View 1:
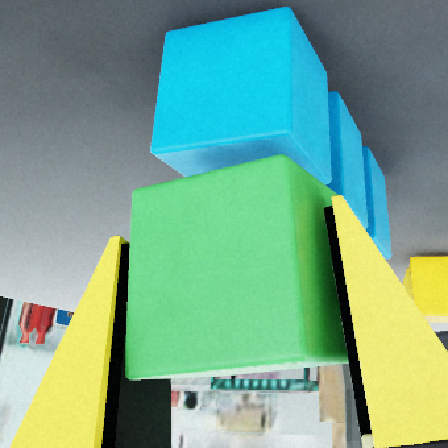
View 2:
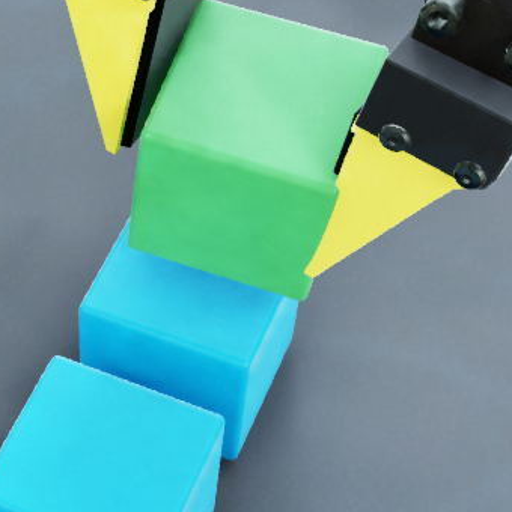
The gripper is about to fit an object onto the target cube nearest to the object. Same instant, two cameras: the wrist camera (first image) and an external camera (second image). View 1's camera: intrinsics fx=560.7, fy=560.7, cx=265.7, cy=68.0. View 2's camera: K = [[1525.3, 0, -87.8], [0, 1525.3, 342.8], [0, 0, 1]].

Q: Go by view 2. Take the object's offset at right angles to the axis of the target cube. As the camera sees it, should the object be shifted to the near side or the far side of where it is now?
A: the near side
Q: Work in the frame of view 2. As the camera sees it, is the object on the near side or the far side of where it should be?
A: the far side
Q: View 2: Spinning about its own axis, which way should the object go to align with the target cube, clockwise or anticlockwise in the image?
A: It should go clockwise.
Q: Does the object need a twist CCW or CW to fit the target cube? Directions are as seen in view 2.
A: It needs a 4° twist CW.
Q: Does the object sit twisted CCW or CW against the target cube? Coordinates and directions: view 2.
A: It sits twisted 4° CCW.
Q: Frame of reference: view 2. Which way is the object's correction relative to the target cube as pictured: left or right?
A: Left
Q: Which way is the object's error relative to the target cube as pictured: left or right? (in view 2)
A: Right
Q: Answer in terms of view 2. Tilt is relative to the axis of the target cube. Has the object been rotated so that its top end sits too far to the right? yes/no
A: yes
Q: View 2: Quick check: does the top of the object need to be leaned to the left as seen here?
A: Yes.
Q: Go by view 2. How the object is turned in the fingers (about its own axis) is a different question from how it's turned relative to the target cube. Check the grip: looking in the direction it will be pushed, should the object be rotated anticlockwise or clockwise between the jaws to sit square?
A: It should be rotated clockwise between the jaws.
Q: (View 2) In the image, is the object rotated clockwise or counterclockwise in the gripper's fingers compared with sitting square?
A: counterclockwise
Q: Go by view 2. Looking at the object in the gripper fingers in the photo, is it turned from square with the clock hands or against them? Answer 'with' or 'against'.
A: against
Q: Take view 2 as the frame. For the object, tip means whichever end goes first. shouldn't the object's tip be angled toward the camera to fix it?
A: yes
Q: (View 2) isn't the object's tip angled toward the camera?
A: no
